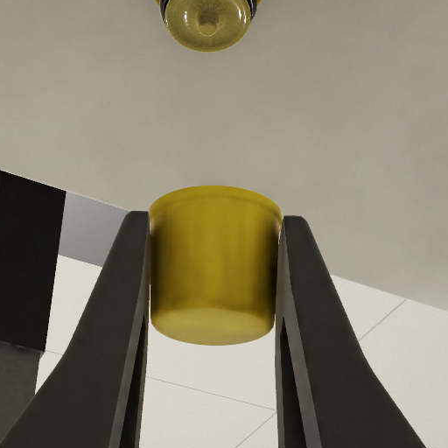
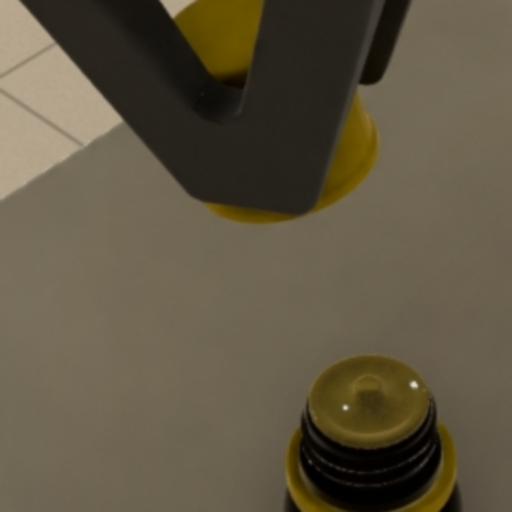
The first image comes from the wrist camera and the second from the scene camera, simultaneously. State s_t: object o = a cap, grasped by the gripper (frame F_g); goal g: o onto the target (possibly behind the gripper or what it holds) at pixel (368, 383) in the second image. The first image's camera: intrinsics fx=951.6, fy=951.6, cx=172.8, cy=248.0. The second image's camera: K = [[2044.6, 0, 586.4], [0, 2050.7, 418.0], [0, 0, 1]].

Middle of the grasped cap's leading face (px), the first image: (215, 216)
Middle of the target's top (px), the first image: (207, 29)
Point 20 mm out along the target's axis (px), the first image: (206, 106)
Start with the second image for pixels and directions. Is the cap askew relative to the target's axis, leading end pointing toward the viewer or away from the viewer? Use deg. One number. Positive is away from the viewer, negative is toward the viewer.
-6
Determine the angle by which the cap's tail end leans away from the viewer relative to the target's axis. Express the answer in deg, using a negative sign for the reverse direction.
6
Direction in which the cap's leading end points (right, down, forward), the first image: [0.04, -0.91, 0.41]
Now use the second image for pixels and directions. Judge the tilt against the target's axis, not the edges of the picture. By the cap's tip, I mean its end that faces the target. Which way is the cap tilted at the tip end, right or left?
Right
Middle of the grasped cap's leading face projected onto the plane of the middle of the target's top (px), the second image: (303, 378)
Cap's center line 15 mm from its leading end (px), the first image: (212, 303)
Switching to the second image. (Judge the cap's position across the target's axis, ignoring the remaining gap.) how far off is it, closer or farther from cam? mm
farther, 1.4 mm
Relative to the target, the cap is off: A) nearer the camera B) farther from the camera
B
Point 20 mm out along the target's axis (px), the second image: (364, 273)
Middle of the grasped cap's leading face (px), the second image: (288, 162)
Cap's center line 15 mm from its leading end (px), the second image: (250, 55)
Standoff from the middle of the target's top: 37.0 mm
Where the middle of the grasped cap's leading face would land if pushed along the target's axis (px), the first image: (215, 64)
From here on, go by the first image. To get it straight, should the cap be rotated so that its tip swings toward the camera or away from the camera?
Away from the camera
